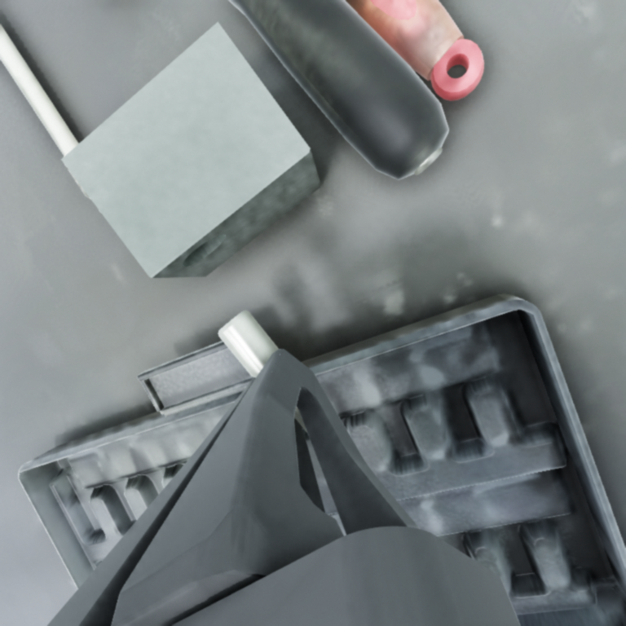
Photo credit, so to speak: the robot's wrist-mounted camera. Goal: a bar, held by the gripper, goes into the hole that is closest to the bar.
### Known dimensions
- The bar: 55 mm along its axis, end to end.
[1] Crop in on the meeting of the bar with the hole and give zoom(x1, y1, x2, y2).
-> zoom(90, 180, 320, 410)
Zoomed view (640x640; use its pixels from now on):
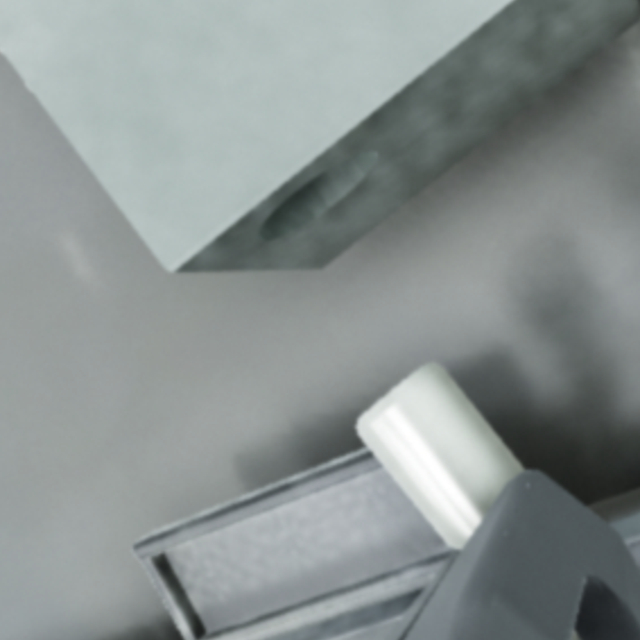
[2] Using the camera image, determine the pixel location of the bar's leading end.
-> (392, 391)
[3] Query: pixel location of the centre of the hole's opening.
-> (318, 196)
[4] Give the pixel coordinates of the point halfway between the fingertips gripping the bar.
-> (536, 543)
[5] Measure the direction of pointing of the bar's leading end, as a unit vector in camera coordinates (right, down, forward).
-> [-0.63, -0.77, -0.06]
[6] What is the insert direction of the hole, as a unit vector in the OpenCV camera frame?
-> [-0.59, -0.80, -0.03]
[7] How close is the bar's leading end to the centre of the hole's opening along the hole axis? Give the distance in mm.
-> 21.1 mm
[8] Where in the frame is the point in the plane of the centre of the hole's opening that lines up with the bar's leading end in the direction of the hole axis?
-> (271, 229)
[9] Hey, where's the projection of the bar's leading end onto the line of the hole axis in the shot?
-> (437, 358)
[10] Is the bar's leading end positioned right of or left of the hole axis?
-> left
